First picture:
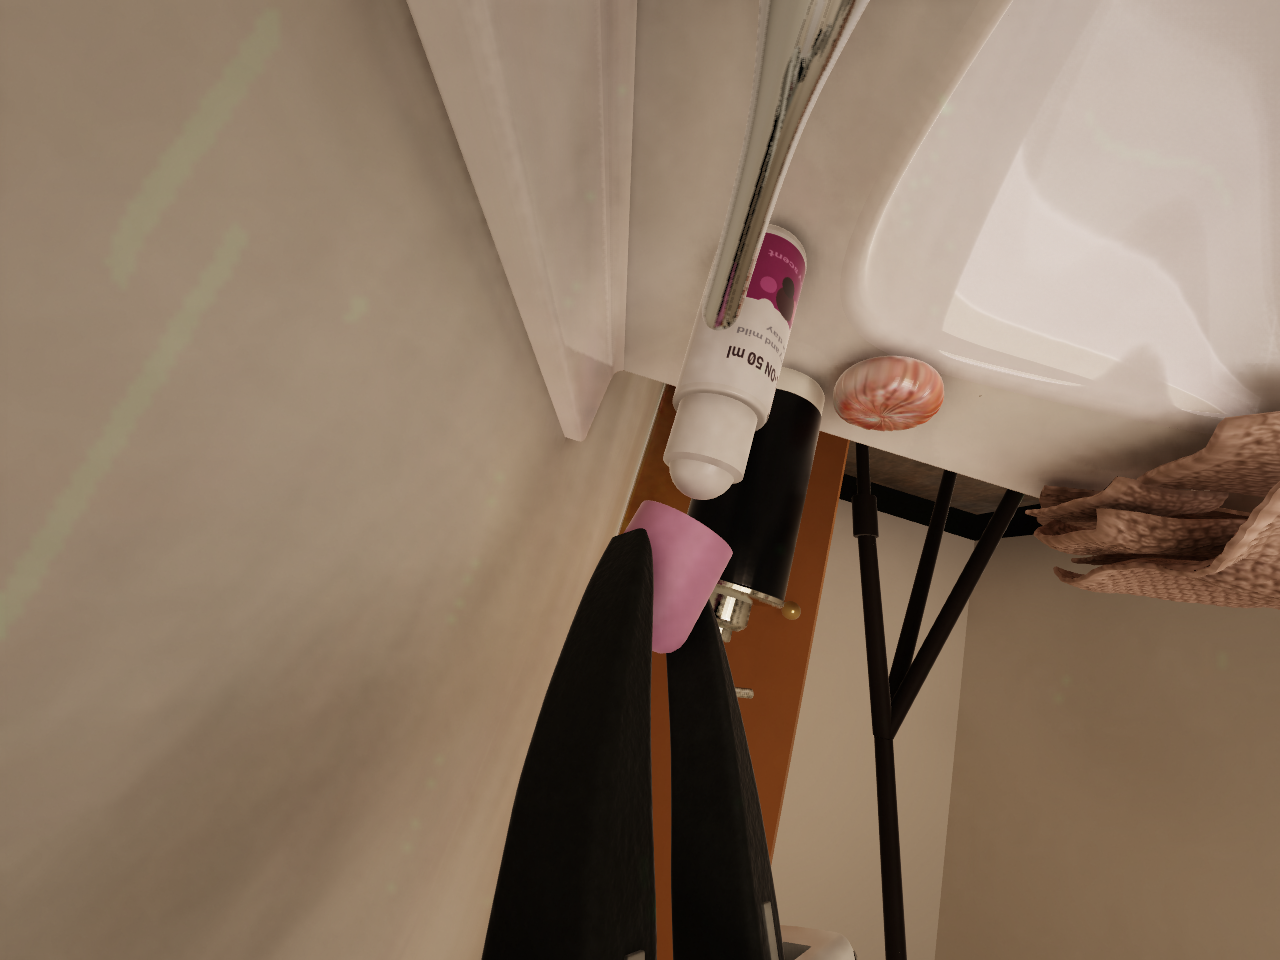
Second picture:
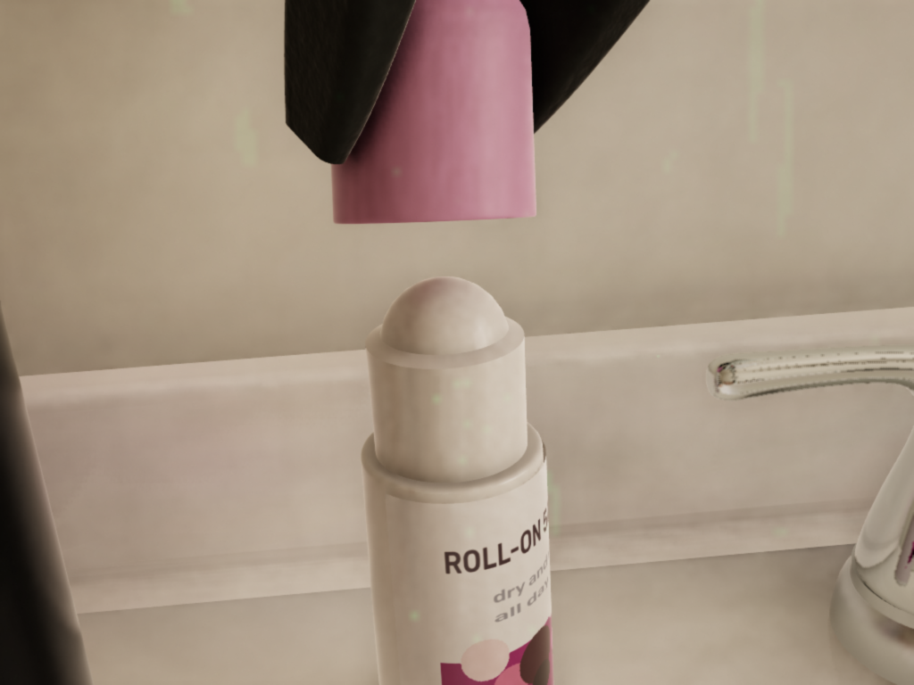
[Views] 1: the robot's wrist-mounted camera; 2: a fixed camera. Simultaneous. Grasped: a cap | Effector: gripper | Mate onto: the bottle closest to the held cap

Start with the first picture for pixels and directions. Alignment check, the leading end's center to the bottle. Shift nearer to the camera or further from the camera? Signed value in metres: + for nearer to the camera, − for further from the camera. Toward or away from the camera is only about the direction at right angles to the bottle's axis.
0.000
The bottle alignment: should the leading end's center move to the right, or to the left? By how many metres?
0.000 m
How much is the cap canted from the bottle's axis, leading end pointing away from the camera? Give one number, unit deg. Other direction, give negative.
3.8
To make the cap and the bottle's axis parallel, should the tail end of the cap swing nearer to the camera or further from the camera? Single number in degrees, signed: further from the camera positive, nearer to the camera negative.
3.8
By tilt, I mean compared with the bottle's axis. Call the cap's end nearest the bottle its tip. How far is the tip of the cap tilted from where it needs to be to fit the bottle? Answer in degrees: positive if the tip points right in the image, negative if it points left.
+13.8°
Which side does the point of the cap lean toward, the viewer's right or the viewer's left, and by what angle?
The viewer's right, 13.8°
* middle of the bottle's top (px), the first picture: (694, 497)
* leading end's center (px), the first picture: (686, 528)
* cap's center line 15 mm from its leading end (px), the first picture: (665, 564)
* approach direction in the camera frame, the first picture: [0.29, -0.93, 0.24]
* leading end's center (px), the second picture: (435, 220)
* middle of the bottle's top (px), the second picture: (441, 280)
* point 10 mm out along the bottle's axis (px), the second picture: (438, 228)
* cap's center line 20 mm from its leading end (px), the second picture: (430, 107)
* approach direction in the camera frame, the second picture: [0.05, 0.92, 0.38]
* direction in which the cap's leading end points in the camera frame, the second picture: [0.04, 0.99, 0.14]
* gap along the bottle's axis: 0.012 m
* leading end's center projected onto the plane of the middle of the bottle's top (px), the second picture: (438, 281)
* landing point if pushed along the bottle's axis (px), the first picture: (694, 497)
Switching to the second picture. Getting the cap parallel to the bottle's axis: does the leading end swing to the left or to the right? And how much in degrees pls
1.3° right
